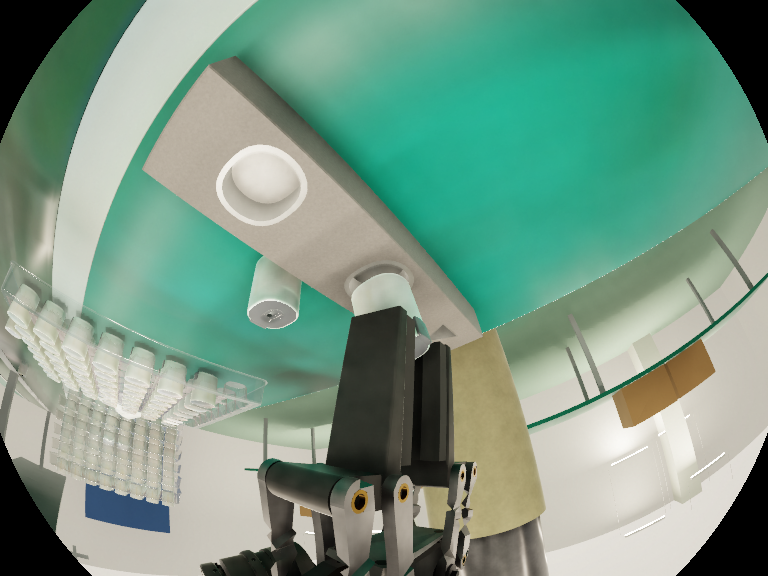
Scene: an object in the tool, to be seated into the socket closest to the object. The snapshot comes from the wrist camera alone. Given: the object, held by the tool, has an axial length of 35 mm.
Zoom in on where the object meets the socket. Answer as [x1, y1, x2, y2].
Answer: [310, 220, 430, 340]
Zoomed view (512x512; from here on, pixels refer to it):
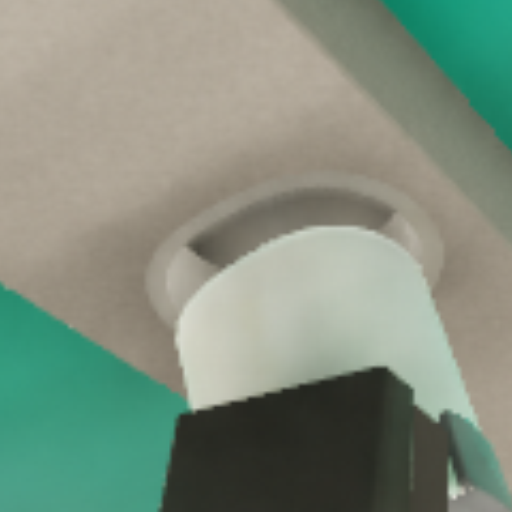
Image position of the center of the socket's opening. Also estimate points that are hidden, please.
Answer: [296, 275]
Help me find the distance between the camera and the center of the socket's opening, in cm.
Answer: 14.9 cm
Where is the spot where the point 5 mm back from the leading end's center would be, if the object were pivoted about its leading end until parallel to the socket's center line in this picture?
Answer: [307, 351]
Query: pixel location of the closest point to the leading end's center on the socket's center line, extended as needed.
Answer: [302, 324]
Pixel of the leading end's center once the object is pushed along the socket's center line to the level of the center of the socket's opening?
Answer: [296, 268]
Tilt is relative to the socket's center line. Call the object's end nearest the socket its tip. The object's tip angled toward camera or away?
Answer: away
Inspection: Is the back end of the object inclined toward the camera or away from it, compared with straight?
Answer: The back end is inclined 3.3° toward the camera.
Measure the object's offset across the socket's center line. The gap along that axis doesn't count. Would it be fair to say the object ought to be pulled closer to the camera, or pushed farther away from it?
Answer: pushed
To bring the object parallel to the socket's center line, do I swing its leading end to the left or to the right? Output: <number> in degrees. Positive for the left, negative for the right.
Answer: -6.2
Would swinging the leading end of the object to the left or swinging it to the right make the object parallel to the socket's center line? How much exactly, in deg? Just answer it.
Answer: 6.2° right
